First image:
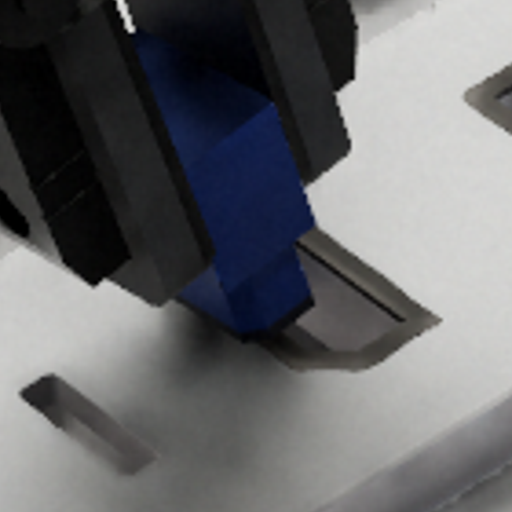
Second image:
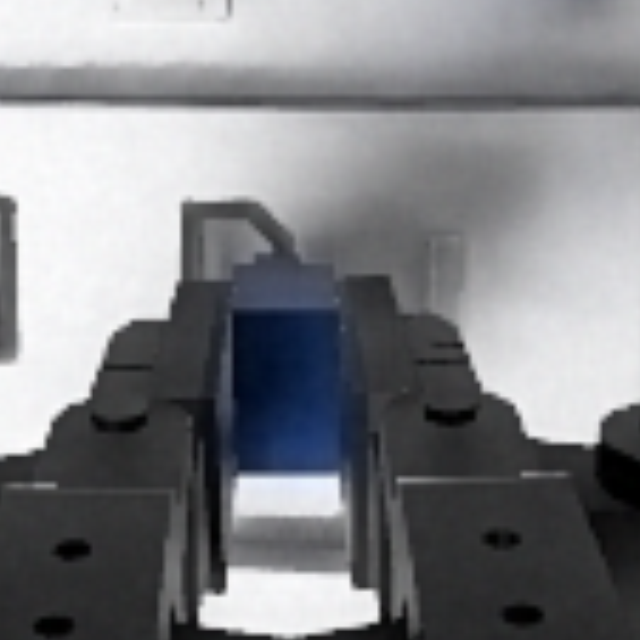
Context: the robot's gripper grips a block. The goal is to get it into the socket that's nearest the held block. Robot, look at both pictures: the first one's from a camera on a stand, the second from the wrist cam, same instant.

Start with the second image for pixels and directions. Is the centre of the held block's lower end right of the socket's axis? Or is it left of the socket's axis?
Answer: Right

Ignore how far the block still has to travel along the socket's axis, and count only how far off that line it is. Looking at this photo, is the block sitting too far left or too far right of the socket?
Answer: It's sitting too far right.

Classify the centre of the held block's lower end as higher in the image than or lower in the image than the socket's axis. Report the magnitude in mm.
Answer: 2 mm lower

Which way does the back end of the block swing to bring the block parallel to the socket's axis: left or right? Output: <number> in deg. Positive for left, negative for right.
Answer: 9.6

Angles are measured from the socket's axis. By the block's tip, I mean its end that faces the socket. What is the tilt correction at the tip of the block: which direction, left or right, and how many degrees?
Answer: Right, 9.6°

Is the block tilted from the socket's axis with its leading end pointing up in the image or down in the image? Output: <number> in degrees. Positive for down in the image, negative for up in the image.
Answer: -9.0

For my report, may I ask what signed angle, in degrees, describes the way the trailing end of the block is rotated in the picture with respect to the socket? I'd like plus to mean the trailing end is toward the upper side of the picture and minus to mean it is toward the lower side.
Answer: -9.0°
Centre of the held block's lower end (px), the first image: (235, 296)
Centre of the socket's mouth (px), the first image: (306, 297)
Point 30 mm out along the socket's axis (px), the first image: (293, 64)
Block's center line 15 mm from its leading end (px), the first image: (192, 183)
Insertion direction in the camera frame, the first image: [0.02, 0.76, 0.65]
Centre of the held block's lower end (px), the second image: (284, 312)
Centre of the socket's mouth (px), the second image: (236, 288)
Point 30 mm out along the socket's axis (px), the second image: (182, 337)
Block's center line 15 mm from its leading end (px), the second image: (284, 357)
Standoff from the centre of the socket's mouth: 3 mm
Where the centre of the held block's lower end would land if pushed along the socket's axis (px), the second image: (287, 308)
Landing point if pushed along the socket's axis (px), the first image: (236, 317)
